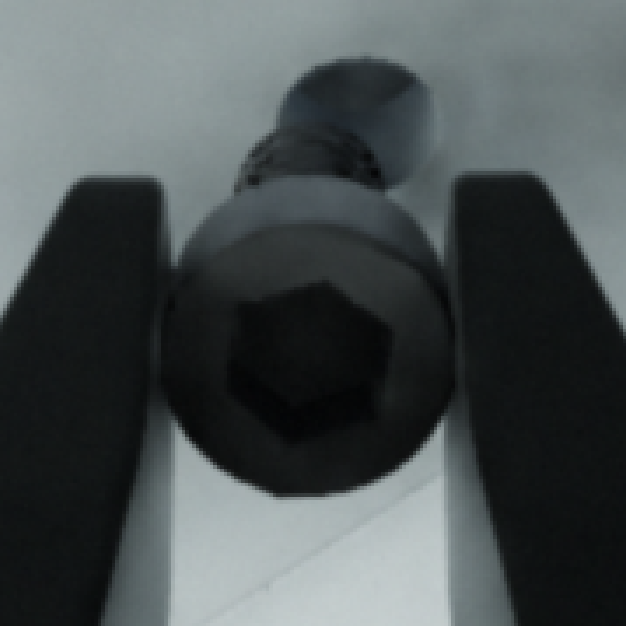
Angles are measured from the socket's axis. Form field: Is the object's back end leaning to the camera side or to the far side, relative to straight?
The back end leans 18° to the camera side.

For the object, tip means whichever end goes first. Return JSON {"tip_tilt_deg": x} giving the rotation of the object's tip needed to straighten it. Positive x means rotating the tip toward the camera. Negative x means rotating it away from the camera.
{"tip_tilt_deg": 18}

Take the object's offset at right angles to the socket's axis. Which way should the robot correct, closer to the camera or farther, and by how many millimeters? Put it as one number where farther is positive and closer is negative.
-2.2 mm

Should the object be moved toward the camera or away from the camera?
toward the camera

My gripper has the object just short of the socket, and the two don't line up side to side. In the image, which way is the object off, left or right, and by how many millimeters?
Left, 2.9 mm
